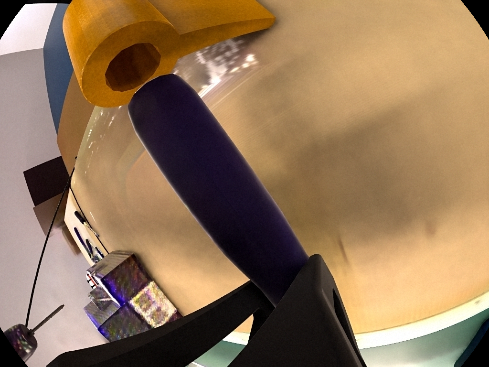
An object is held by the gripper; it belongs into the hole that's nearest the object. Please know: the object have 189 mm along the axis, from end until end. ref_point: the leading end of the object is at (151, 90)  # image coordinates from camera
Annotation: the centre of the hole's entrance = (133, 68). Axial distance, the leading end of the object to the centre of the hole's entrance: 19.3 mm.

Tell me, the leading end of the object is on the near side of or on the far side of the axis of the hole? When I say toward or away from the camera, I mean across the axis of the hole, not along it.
Near side
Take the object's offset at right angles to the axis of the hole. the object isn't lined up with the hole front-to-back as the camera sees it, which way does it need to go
back, away from the camera
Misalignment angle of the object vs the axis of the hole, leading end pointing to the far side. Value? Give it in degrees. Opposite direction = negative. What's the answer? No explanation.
-5
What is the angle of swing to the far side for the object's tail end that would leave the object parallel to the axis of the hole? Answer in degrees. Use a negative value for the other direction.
-5
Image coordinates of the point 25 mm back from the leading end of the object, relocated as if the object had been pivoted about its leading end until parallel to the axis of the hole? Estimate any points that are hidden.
(193, 151)
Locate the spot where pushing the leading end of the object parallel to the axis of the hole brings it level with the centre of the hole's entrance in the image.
(129, 57)
